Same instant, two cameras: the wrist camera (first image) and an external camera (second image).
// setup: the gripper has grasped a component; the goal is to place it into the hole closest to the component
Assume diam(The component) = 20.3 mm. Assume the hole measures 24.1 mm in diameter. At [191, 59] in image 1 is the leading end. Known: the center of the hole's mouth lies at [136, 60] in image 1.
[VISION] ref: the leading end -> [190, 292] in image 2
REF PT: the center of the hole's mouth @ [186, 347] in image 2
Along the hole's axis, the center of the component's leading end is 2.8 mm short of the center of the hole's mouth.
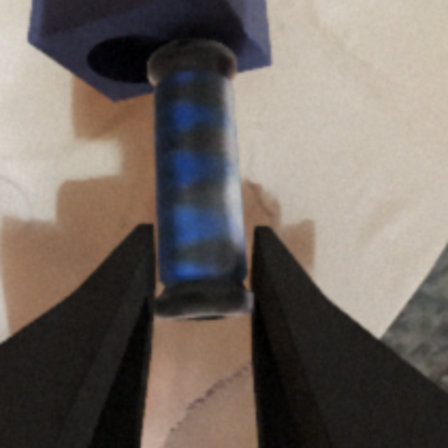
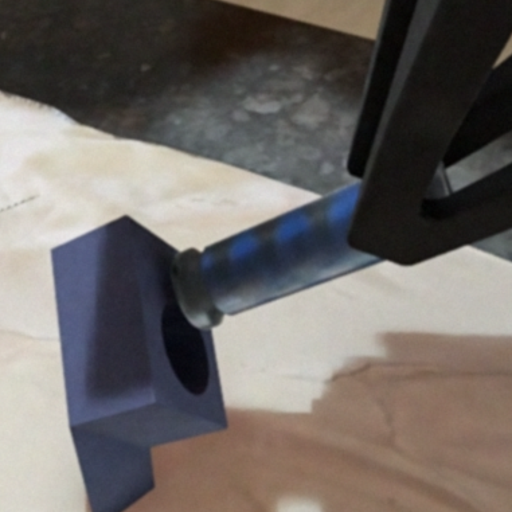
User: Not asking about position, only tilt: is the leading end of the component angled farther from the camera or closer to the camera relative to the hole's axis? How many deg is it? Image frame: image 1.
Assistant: farther, 1 degree

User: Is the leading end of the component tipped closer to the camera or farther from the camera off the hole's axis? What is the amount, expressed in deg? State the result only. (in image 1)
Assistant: farther, 1 degree

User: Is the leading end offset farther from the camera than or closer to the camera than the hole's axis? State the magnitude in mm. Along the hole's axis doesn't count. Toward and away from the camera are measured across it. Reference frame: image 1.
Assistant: closer, 5 mm

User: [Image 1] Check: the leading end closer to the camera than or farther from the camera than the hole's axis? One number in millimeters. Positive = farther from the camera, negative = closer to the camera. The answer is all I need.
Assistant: -5

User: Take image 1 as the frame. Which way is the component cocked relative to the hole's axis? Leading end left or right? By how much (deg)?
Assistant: left, 1 degree
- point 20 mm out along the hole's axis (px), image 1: [135, 138]
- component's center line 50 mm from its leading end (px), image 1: [203, 277]
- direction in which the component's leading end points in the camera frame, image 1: [-0.07, -0.93, 0.35]
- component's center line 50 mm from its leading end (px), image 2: [405, 207]
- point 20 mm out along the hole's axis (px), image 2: [265, 322]
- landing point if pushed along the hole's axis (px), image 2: [180, 296]
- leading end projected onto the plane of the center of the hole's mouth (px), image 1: [191, 49]

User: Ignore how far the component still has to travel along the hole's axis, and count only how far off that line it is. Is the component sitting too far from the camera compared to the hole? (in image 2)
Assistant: Yes

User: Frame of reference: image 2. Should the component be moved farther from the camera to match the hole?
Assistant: No
